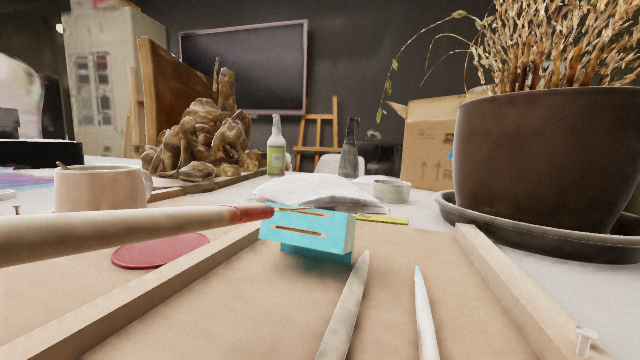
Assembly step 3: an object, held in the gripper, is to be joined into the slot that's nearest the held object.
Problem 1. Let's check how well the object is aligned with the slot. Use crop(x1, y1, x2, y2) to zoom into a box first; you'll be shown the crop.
crop(70, 30, 390, 350)
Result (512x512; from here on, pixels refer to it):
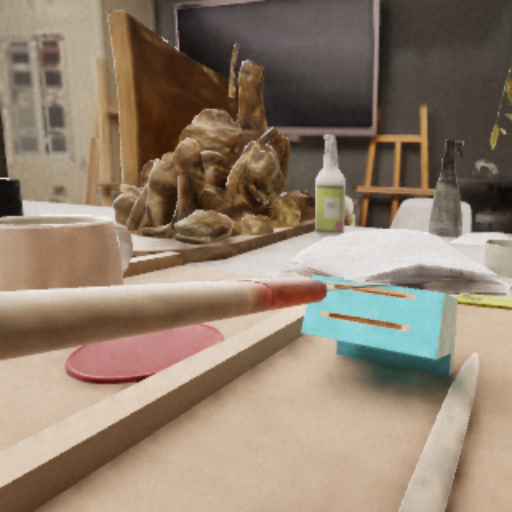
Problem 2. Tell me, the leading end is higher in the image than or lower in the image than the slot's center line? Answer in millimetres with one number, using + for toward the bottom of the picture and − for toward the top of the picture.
-1
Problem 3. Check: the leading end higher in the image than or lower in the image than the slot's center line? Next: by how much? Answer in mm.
higher, 1 mm
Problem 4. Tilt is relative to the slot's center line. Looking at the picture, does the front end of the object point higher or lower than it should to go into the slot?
higher
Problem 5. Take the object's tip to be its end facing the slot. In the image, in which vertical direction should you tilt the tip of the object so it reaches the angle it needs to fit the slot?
Down
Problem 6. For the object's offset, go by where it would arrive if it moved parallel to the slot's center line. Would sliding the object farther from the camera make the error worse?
No
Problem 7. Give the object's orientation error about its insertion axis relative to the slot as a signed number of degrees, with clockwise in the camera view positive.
-7°
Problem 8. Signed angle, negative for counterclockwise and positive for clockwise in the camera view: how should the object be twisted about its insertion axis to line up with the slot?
7°
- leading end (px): (350, 283)
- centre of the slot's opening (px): (369, 290)
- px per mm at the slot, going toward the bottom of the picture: 1.8
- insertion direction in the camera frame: [0.28, 0.21, 0.93]
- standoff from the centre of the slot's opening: 30 mm
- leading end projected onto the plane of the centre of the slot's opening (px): (372, 289)
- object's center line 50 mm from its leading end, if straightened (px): (293, 268)
